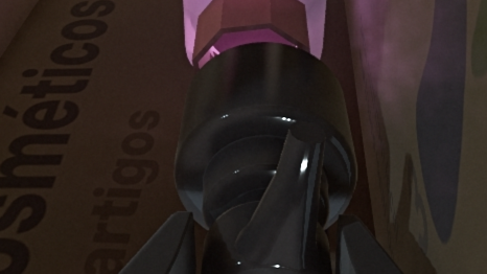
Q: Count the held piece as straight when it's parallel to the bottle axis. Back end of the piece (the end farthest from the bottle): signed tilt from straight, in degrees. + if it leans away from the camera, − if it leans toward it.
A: -4°
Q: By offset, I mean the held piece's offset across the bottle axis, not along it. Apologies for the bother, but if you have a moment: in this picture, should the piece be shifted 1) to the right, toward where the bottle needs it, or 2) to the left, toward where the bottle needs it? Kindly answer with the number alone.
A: 2
